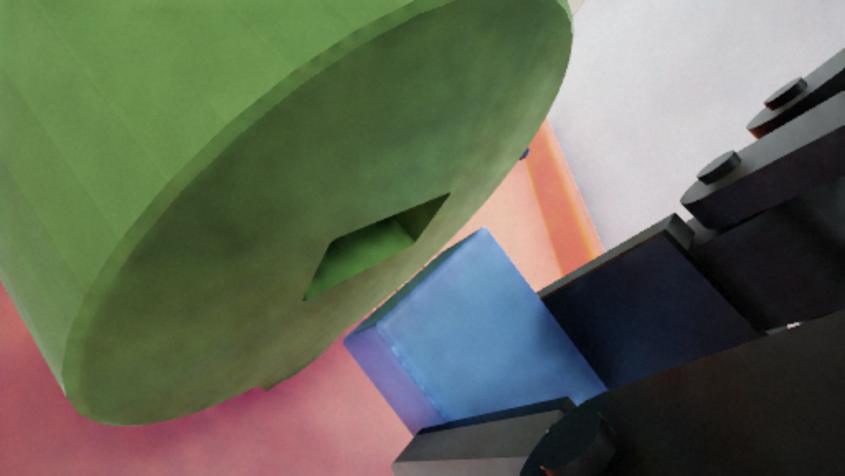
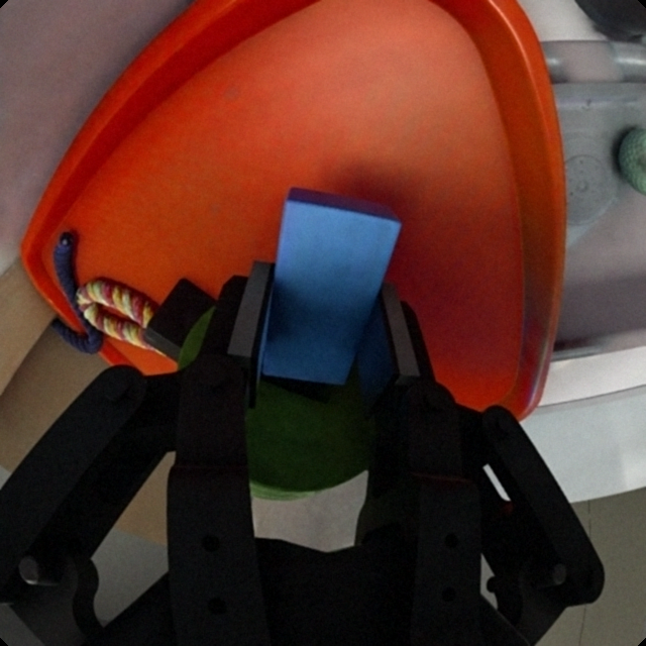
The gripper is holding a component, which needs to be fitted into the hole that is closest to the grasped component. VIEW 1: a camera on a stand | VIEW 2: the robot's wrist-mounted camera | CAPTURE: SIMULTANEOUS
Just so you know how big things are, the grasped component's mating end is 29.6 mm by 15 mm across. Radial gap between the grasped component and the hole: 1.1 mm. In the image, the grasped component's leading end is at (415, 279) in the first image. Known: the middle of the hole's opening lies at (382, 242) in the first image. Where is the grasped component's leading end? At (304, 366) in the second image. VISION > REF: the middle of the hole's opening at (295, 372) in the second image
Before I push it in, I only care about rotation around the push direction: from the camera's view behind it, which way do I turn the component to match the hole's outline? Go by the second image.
Clockwise
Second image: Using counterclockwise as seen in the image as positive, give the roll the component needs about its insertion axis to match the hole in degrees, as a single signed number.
-11
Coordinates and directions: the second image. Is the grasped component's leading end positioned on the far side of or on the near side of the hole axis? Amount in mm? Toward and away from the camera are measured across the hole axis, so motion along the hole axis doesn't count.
near side, 1.8 mm
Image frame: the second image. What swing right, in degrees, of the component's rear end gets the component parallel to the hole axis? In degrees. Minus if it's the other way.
+8
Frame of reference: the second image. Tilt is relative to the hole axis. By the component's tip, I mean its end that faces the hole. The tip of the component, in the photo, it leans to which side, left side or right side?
right
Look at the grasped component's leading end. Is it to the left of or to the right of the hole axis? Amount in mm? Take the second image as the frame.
right, 2.0 mm
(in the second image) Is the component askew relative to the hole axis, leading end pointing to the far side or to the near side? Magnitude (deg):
near side, 13 deg
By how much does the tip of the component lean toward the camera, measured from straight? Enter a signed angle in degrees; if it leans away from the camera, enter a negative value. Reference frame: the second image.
13°
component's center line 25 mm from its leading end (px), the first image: (503, 395)
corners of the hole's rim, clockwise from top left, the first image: (332, 239), (452, 191), (413, 244), (298, 304)
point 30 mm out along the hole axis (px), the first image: (497, 373)
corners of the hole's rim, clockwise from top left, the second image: (265, 341), (337, 368), (327, 404), (250, 375)
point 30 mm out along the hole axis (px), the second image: (314, 328)
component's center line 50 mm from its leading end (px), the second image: (333, 238)
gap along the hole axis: 9.5 mm
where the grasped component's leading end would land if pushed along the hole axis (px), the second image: (298, 378)
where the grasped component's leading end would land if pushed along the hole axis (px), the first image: (379, 239)
